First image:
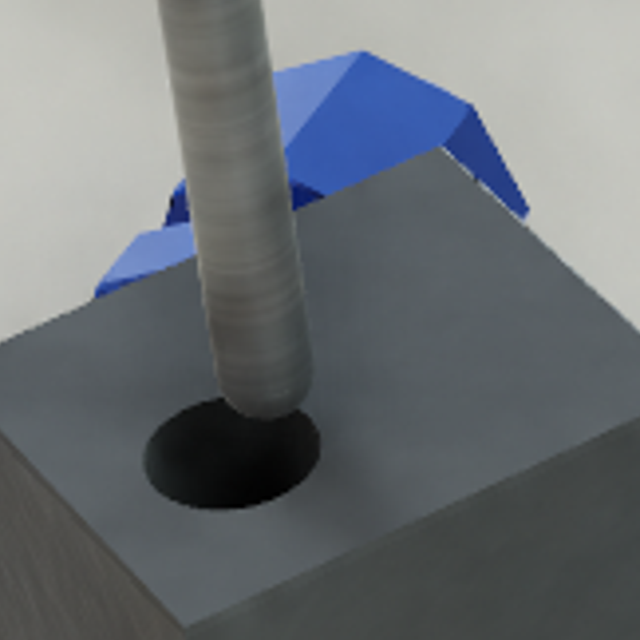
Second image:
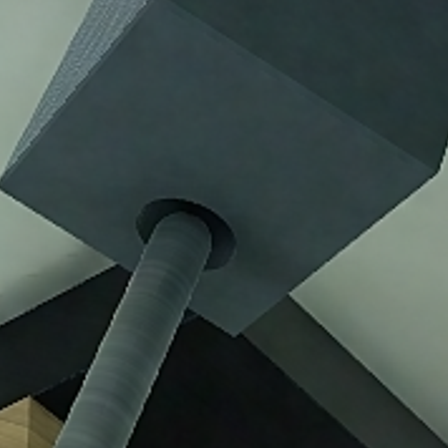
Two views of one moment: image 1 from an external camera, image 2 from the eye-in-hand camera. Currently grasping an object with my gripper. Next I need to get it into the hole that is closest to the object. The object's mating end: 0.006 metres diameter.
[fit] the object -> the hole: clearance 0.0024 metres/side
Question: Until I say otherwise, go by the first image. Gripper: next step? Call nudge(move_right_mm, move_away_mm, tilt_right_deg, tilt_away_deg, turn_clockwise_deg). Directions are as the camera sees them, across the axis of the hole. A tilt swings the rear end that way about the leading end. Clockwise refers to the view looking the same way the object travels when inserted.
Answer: nudge(-2.7, -2.4, 0, 0, 0)
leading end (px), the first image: (271, 408)
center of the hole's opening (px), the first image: (232, 452)
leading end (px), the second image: (190, 221)
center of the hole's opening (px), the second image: (185, 235)
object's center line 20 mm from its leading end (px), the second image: (123, 370)
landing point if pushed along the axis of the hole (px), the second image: (193, 214)
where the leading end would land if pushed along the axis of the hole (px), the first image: (273, 421)
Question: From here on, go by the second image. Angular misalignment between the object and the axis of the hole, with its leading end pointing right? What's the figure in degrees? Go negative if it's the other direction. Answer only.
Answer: 0.4
